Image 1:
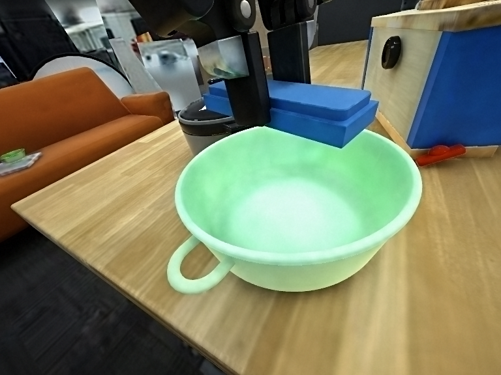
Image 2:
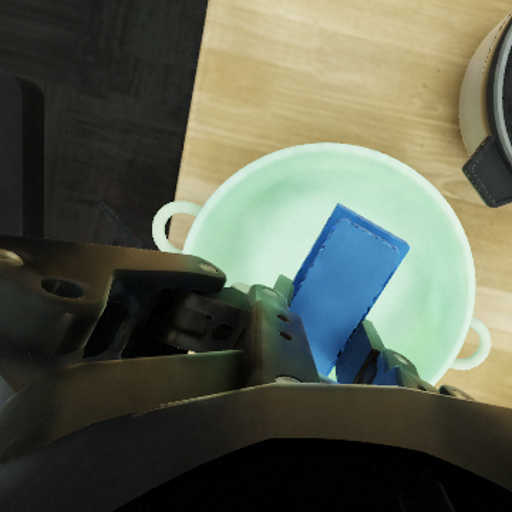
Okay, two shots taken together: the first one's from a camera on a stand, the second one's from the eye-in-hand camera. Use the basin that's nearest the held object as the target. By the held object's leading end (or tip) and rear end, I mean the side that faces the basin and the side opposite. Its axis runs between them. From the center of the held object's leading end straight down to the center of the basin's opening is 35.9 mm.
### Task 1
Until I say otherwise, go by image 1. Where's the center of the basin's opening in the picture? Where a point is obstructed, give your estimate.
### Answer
(283, 162)

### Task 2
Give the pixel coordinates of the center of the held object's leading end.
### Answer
(275, 114)

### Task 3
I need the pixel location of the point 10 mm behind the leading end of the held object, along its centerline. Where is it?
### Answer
(274, 96)

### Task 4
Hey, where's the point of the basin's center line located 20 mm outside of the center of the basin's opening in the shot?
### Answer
(282, 135)

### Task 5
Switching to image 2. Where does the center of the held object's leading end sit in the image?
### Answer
(313, 318)

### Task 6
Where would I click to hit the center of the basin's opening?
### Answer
(327, 295)

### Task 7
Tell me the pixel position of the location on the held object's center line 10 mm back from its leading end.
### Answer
(312, 329)

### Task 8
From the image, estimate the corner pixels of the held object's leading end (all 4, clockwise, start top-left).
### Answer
(337, 202), (406, 241), (292, 419), (229, 388)

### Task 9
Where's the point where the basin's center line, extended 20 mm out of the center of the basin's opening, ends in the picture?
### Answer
(327, 309)

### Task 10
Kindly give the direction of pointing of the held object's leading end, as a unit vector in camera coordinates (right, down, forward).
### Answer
[0.02, -0.21, 0.98]

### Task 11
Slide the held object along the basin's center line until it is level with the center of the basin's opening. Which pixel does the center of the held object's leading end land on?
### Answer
(316, 291)

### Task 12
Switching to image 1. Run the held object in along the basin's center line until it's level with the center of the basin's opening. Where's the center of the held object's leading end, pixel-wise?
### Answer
(279, 166)

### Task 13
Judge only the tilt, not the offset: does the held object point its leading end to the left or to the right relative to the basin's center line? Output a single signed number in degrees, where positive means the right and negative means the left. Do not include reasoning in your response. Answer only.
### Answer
-3

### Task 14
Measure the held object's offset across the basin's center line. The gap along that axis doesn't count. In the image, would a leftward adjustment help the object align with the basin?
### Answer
No

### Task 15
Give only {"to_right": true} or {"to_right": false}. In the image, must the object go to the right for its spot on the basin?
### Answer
{"to_right": true}

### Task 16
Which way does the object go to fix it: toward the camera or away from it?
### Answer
Away from the camera, 5 mm.

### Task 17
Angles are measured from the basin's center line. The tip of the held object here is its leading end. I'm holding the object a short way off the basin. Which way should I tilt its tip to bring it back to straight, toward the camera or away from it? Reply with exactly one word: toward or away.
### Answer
toward

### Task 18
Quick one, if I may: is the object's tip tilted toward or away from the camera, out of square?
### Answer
Away

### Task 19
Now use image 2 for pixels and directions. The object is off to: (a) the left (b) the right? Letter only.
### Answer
a

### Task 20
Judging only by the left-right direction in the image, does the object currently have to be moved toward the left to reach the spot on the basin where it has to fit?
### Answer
No
